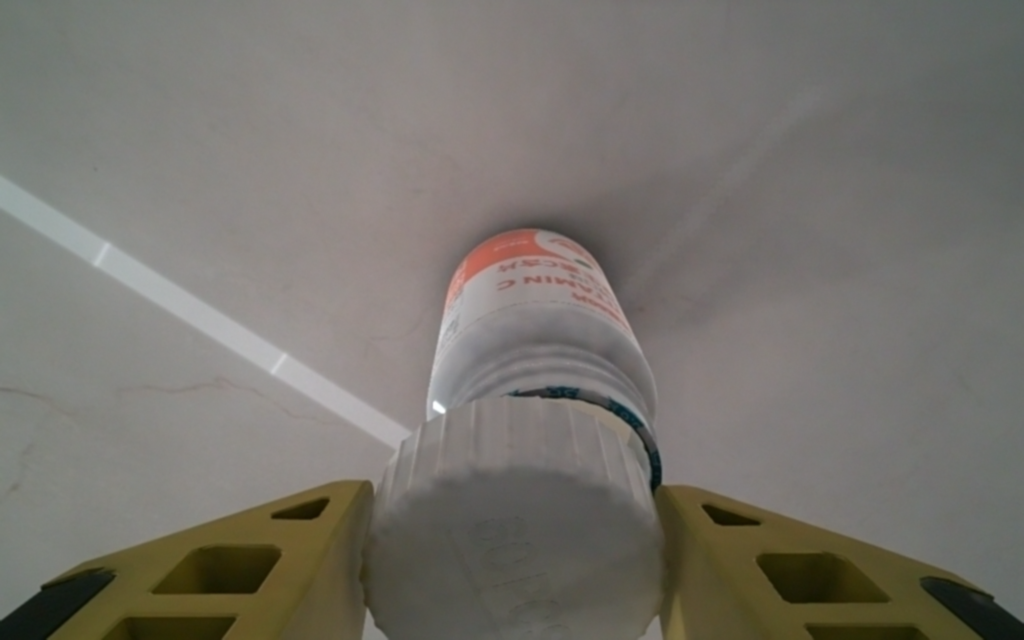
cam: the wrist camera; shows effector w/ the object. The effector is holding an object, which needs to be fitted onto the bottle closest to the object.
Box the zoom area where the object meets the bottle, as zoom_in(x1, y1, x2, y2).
zoom_in(190, 90, 740, 640)
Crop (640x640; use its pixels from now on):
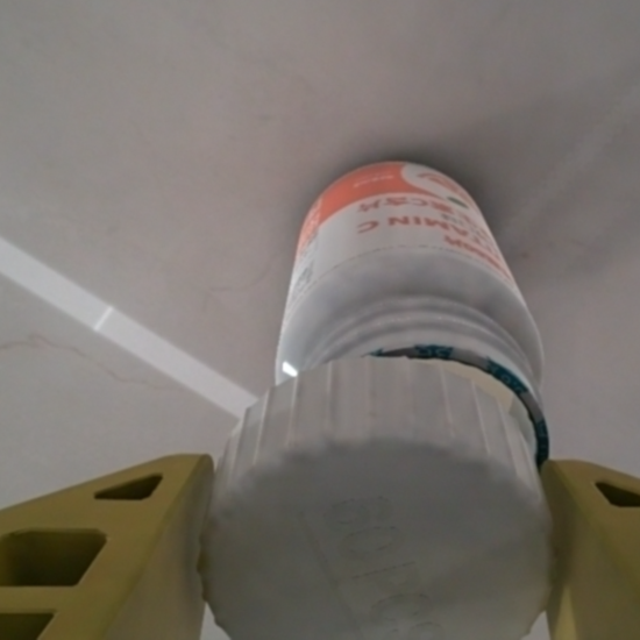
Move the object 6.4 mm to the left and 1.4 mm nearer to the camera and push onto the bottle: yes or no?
No. That move goes the wrong way. Shift the object 6.4 mm to the right and 1.4 mm nearer to the camera. Then guide it straight on.
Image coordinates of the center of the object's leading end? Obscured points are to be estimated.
[376, 489]
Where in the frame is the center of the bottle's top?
[421, 460]
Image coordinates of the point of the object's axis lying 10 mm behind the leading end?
[377, 546]
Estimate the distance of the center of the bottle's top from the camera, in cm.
10.4 cm
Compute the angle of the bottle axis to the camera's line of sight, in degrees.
39
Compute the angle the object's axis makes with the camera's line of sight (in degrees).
42
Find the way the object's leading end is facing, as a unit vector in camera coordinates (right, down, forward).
[-0.02, -0.42, 0.91]
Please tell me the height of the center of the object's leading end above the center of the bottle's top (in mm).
3.3
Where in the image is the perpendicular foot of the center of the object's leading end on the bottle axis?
[423, 476]
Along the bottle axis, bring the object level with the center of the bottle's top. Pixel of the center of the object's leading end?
[375, 472]
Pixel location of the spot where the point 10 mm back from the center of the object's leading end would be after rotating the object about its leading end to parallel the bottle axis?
[378, 545]
